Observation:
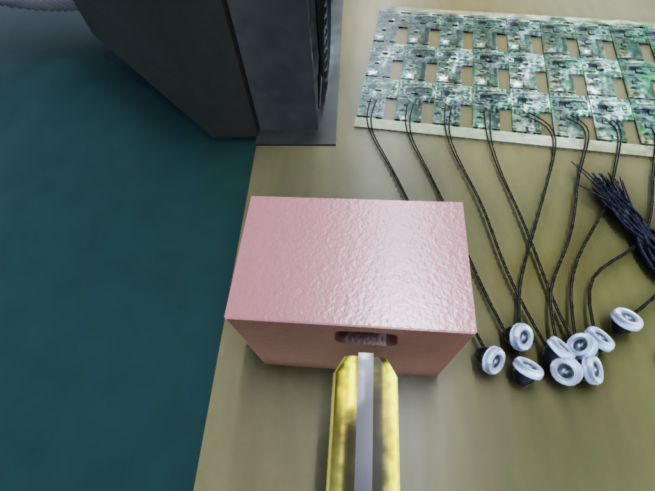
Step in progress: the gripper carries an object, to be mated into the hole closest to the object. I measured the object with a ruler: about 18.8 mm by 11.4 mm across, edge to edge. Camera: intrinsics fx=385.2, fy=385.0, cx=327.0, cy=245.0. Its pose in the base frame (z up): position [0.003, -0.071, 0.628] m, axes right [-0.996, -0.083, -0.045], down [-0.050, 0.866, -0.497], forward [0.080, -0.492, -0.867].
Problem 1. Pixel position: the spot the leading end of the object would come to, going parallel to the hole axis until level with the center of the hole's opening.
[366, 329]
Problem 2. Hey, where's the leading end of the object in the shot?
[365, 357]
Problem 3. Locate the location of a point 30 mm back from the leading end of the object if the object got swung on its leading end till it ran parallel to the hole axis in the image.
[361, 471]
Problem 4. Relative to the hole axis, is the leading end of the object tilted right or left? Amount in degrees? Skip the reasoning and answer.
left, 1°
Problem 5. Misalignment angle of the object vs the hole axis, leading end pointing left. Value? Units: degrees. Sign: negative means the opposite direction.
1
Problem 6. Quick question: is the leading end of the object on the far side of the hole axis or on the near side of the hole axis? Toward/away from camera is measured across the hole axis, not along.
near side
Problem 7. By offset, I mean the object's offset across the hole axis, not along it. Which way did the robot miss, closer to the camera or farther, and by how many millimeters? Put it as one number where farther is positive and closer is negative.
-10.2 mm
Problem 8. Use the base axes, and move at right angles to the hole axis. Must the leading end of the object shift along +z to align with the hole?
no
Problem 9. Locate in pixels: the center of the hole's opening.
[366, 338]
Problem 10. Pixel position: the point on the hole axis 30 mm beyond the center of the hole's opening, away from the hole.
[362, 436]
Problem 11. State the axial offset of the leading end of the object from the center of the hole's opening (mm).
9.0 mm
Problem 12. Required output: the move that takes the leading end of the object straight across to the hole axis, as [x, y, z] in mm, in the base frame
[-0.3, 0.0, -10.2]
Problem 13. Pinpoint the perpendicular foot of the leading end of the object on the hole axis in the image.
[365, 365]
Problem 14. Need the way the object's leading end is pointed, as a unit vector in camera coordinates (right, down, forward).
[0.07, -0.86, 0.51]
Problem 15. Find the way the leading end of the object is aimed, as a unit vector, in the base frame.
[0.01, -1.00, -0.02]
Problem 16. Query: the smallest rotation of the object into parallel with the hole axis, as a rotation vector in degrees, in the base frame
[-1, 0, -1]
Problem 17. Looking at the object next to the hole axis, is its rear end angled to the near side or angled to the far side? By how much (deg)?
near side, 1°
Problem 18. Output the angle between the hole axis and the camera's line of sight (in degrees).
74°
